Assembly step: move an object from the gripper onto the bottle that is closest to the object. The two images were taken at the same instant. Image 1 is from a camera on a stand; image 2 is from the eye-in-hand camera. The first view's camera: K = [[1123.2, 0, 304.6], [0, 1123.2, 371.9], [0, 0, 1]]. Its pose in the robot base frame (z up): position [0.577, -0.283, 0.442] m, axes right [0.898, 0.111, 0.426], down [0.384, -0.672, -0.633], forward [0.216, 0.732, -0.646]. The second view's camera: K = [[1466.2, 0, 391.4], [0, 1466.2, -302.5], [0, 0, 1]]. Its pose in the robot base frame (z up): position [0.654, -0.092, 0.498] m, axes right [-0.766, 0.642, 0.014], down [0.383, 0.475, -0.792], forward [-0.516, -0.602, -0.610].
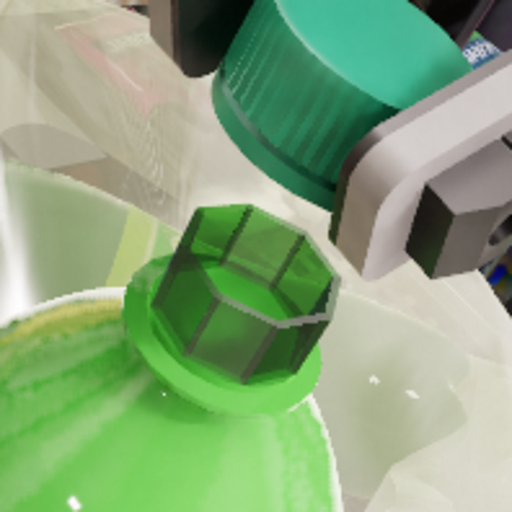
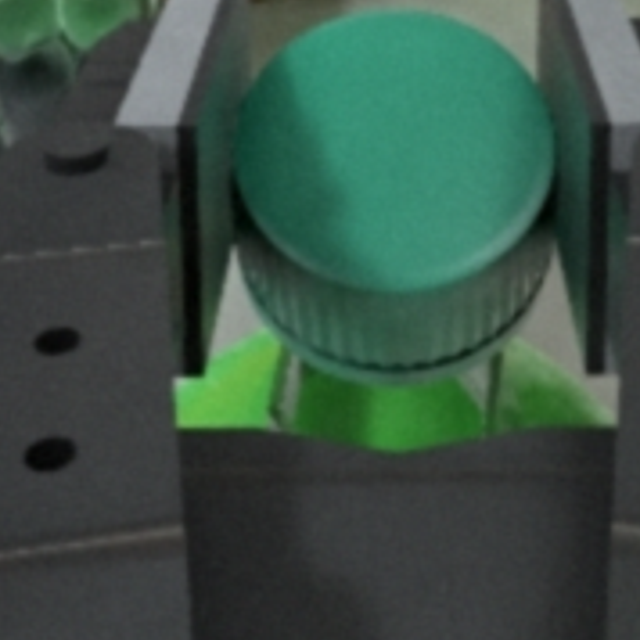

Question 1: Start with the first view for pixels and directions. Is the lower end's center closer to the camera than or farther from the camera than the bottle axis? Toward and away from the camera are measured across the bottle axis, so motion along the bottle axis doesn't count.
closer

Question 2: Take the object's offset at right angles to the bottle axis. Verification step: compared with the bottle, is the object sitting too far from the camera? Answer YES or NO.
NO

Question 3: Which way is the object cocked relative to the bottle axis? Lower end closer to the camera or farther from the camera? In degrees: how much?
2 degrees closer

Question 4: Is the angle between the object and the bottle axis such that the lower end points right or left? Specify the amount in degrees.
2 degrees left

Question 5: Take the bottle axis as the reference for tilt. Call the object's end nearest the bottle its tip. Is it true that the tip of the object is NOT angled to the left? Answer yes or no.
no
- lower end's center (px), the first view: [320, 137]
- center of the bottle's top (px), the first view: [264, 262]
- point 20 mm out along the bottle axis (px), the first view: [323, 159]
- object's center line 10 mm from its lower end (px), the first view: [357, 76]
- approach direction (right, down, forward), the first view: [-0.43, 0.63, 0.65]
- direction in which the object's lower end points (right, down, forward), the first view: [-0.47, 0.63, 0.62]
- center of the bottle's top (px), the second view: [387, 380]
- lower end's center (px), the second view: [394, 228]
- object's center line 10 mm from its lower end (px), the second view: [394, 172]
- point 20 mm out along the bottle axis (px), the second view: [389, 277]
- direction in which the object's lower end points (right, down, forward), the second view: [0.00, 0.77, 0.64]
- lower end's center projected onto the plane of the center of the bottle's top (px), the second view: [391, 353]
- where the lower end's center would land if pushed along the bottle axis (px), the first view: [248, 264]
